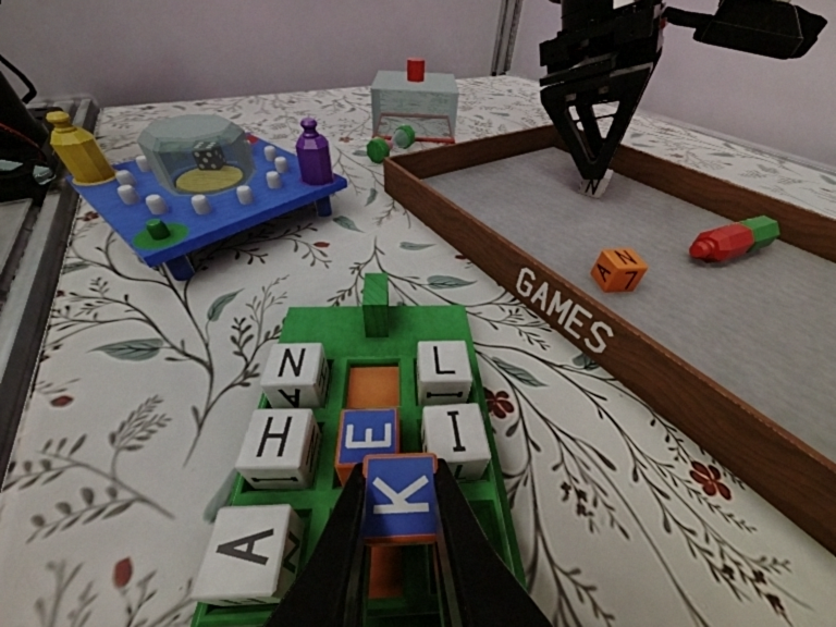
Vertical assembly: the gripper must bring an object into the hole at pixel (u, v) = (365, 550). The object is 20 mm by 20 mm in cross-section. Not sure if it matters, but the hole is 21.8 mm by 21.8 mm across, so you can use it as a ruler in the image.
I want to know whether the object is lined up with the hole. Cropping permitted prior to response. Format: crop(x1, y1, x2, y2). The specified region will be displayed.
crop(260, 317, 570, 627)
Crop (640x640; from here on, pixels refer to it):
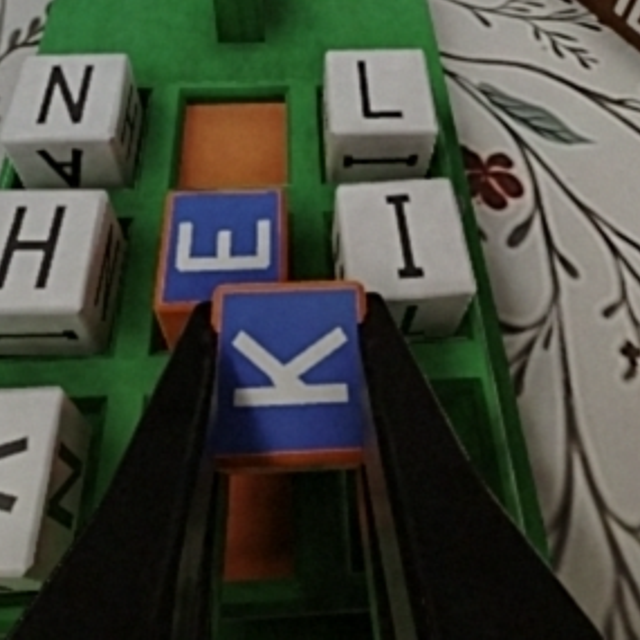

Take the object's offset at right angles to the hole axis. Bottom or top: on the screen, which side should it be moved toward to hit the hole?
bottom

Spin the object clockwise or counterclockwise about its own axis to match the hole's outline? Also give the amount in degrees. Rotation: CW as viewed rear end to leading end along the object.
0°

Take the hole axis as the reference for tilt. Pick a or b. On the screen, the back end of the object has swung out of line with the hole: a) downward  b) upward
a

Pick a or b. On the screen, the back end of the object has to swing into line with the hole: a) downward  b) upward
b

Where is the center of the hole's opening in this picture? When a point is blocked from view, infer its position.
(217, 482)

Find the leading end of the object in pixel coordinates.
(290, 389)

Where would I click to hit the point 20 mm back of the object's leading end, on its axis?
(290, 365)

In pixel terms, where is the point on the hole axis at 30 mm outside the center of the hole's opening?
(197, 431)

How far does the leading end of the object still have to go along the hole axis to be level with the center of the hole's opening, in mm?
Hard to tell when looking along the axis: about 7 to 20 mm. A look from the side would help.

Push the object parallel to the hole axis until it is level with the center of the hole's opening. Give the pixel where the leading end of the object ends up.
(290, 405)
